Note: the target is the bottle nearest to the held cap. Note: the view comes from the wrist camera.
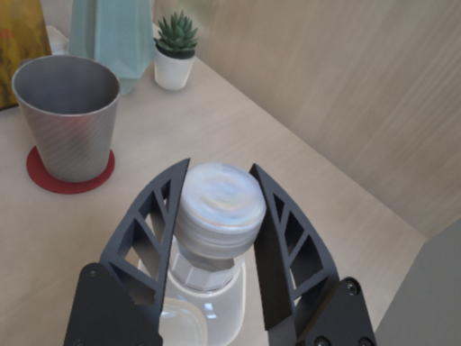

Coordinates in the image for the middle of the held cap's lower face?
(213, 221)
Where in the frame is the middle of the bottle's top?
(211, 238)
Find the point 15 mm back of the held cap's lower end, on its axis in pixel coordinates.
(221, 199)
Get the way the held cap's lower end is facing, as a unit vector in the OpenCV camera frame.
[-0.25, 0.71, 0.65]
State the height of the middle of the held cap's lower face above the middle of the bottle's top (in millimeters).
3.4
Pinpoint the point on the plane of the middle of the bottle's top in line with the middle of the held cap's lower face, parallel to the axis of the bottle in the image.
(212, 225)
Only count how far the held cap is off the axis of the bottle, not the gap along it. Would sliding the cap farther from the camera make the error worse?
Yes
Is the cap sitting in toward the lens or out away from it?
out
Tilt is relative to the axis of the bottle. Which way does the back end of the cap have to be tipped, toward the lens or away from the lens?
Toward the lens
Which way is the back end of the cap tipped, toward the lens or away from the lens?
Away from the lens
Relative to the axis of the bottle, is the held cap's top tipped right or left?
Left
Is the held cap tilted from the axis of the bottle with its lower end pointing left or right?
Right
